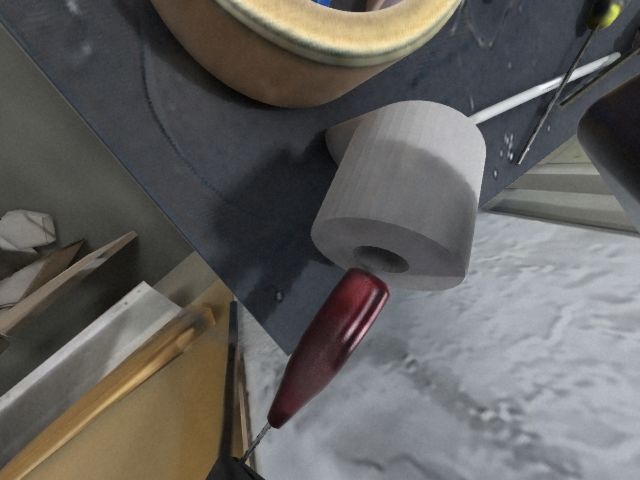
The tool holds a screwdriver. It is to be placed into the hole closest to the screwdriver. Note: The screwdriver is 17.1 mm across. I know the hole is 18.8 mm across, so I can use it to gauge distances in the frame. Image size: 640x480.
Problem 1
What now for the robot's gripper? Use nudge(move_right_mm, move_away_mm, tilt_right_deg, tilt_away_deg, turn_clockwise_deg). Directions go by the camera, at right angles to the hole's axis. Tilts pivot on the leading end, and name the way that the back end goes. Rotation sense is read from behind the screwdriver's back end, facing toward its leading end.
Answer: nudge(0.4, -2.9, 17, -16, 0)

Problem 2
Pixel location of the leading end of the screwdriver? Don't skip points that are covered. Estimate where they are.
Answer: [374, 275]

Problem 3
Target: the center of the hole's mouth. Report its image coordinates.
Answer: [379, 260]

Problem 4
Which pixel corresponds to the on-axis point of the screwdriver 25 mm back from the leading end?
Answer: [331, 337]

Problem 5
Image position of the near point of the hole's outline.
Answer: [383, 248]

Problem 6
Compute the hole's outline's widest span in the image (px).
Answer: 59 px

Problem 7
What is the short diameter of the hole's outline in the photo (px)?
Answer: 22 px

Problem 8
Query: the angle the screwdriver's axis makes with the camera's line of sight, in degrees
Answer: 88°

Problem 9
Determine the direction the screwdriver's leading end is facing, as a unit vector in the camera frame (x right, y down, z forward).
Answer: [0.58, -0.82, 0.03]

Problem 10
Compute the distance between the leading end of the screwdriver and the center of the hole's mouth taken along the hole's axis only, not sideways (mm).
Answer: 4.7 mm

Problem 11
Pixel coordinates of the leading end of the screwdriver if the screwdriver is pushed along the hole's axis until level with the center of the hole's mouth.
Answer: [377, 262]

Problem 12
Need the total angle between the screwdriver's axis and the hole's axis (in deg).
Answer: 24°
